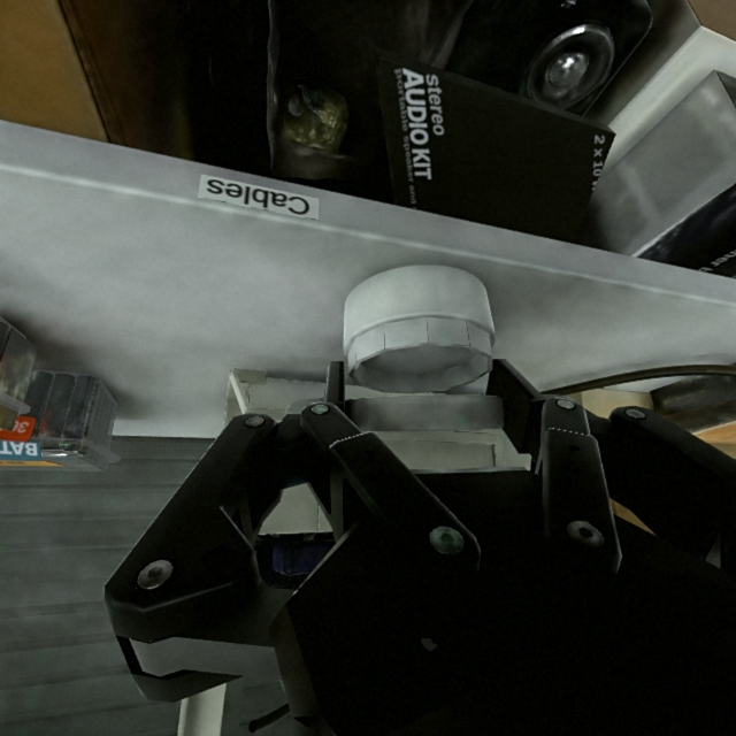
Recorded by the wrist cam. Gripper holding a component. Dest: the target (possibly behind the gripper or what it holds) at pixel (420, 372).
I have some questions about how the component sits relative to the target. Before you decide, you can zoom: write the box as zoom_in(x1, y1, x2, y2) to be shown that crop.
zoom_in(310, 280, 560, 530)
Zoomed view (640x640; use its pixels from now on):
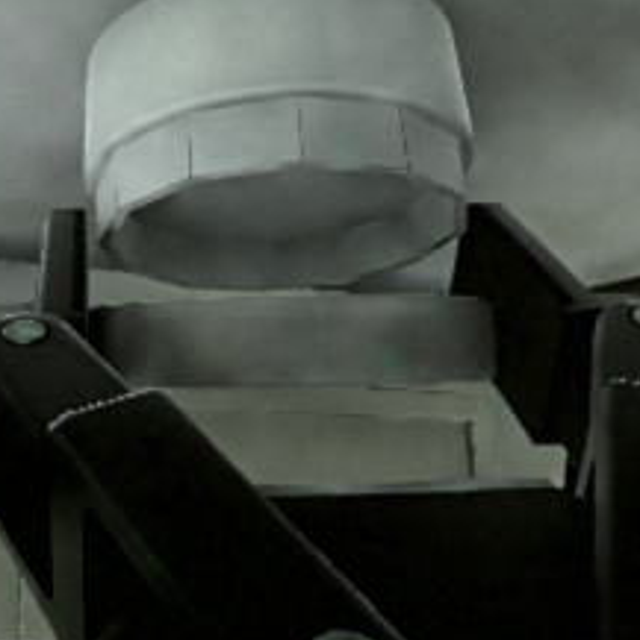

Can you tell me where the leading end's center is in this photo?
(279, 304)

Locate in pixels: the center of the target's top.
(281, 238)

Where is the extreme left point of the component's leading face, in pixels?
(83, 309)

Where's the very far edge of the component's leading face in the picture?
(282, 311)

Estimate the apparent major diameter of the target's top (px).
368

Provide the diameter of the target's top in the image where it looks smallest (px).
128

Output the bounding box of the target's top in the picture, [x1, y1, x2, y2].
[101, 162, 468, 292]

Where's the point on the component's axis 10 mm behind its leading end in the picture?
(282, 367)

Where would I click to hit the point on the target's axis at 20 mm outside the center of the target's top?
(292, 363)

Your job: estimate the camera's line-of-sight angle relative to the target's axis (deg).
70

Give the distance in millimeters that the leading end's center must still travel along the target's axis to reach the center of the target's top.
9 mm

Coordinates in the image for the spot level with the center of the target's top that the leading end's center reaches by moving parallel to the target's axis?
(275, 251)

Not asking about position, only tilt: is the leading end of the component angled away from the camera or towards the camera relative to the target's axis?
towards

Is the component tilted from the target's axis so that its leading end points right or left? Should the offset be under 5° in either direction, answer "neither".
neither

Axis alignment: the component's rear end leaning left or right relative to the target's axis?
left

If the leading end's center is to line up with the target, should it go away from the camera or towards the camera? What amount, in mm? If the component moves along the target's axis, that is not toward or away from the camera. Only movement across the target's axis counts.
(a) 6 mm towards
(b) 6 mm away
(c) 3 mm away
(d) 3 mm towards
a

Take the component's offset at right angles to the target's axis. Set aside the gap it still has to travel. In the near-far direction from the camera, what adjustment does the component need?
Move it nearer the camera.
